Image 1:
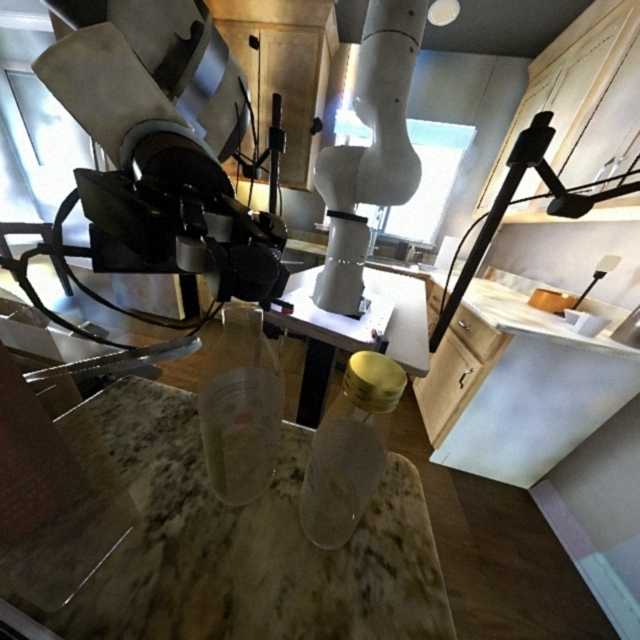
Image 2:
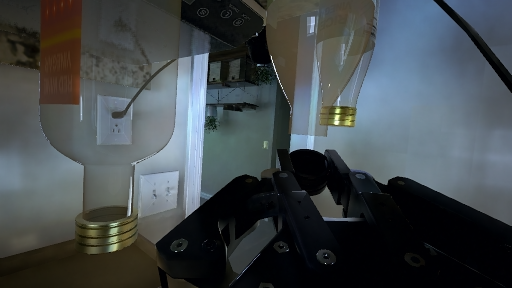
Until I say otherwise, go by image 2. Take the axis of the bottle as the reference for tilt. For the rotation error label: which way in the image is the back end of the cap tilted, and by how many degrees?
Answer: Left, 3°
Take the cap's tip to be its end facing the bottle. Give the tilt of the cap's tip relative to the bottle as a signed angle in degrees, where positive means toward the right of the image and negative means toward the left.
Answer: +3°
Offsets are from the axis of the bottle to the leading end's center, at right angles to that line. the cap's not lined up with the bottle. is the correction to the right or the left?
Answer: to the left
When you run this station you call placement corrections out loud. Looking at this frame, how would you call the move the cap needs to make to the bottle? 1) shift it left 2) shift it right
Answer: 1
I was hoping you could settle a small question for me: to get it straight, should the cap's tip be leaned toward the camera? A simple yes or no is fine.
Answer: No
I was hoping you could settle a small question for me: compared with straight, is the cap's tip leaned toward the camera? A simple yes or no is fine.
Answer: Yes
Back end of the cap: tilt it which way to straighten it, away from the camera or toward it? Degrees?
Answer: Toward the camera, 32°
